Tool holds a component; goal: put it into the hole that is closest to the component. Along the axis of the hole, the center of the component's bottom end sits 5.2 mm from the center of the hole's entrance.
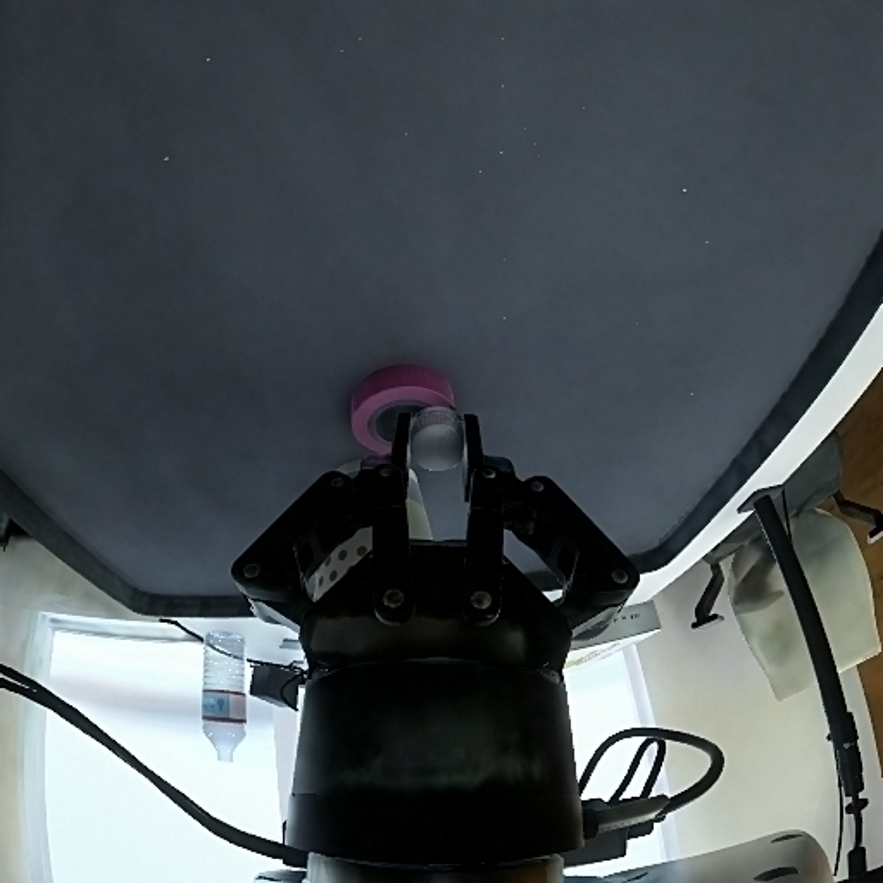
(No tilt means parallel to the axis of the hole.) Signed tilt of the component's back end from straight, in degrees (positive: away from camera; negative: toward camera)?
-20°

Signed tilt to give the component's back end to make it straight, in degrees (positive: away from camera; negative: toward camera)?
+20°

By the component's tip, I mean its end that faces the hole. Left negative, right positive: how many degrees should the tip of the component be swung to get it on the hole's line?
-5°

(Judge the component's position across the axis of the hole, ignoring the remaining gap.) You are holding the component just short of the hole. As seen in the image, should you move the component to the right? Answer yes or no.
No

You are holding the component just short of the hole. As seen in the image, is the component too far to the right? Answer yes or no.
Yes
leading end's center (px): [437, 430]
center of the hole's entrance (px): [404, 424]
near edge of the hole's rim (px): [401, 404]
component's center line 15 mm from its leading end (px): [437, 447]
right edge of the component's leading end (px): [465, 428]
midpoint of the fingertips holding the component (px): [437, 430]
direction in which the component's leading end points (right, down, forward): [-0.01, -0.54, 0.84]
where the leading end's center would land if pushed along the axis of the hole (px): [436, 422]
